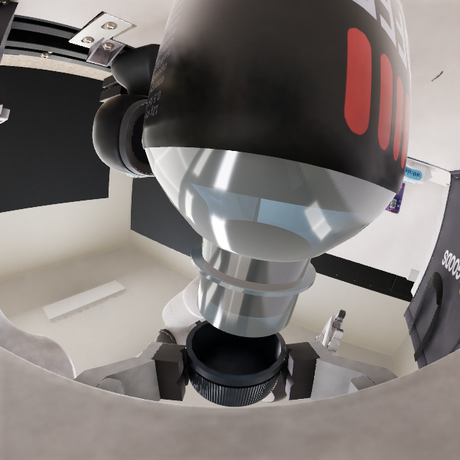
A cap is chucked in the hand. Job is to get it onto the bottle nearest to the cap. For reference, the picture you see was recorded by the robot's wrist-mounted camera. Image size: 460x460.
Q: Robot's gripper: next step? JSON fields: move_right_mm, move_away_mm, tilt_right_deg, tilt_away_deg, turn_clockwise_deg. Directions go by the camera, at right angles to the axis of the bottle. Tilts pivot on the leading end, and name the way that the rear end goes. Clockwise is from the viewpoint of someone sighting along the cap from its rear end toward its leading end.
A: {"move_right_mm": -0.3, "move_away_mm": -0.6, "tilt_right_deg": -5, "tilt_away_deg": 3, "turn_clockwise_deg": 0}

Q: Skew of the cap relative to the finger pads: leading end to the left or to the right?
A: right

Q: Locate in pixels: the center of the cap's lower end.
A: [236, 342]

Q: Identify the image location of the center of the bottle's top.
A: [244, 304]

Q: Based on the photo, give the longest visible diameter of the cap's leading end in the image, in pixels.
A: 101 px

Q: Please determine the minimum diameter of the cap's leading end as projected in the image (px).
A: 64 px

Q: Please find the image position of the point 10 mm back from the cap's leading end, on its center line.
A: [234, 359]

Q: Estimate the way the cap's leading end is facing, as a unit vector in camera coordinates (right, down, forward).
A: [0.07, -0.97, -0.21]

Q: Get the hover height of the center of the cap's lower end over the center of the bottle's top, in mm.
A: 19 mm

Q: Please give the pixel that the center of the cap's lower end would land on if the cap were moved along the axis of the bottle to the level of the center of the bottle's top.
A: [245, 303]

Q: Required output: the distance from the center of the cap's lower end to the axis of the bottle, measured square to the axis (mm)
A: 1 mm
